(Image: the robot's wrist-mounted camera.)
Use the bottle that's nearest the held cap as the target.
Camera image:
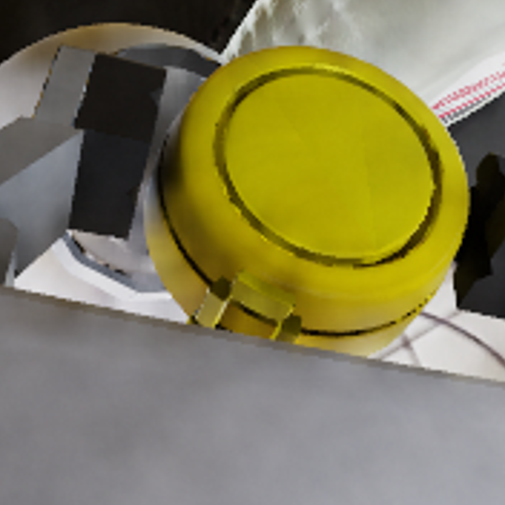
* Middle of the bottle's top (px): (167, 159)
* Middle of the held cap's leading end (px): (290, 234)
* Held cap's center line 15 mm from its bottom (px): (321, 178)
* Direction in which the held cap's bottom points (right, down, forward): [-0.36, 0.48, 0.80]
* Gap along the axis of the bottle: 14 mm
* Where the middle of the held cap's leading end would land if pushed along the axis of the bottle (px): (259, 248)
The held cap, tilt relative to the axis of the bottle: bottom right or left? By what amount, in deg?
Right, 3°
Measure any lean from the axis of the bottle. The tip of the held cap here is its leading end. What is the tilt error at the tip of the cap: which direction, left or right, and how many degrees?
Right, 3°
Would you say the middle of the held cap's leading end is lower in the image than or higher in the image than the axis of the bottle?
Lower
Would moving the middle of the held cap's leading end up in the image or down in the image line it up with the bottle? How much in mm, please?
Up, 13 mm
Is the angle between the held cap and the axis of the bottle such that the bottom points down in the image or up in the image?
Down
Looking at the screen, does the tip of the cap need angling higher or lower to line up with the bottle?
Higher
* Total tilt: 20°
